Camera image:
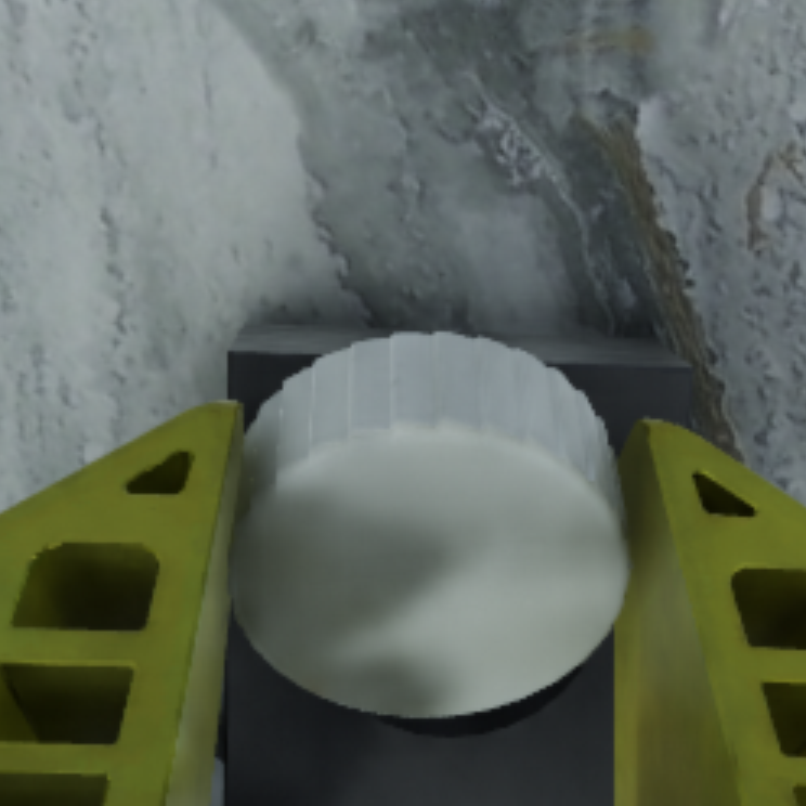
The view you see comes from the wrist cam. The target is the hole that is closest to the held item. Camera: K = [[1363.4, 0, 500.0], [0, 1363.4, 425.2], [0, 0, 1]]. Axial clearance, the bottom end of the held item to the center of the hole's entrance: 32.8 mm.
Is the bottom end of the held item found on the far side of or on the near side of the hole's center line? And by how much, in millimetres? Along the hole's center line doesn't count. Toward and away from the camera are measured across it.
Near side, 24.4 mm
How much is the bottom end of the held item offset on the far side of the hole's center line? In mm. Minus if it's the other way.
-24.4
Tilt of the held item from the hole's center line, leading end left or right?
Right
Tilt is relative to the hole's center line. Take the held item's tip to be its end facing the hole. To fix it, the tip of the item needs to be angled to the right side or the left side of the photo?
It needs to be angled to the left side.
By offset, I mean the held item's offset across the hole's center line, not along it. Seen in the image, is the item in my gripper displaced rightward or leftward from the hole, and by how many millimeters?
Leftward, 0.9 mm
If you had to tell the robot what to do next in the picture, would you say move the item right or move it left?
I'd say move it right.
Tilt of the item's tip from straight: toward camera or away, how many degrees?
Toward, 24°
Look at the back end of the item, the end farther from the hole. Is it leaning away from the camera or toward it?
Away
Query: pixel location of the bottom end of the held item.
[427, 489]
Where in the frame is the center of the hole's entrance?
[455, 594]
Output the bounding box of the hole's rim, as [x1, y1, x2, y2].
[301, 444, 606, 737]
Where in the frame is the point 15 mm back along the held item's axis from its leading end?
[430, 584]
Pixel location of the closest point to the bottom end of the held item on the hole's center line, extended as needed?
[475, 691]
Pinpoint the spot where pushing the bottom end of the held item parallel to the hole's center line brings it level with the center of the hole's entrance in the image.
[415, 425]
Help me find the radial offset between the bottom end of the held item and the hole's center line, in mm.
24.4 mm
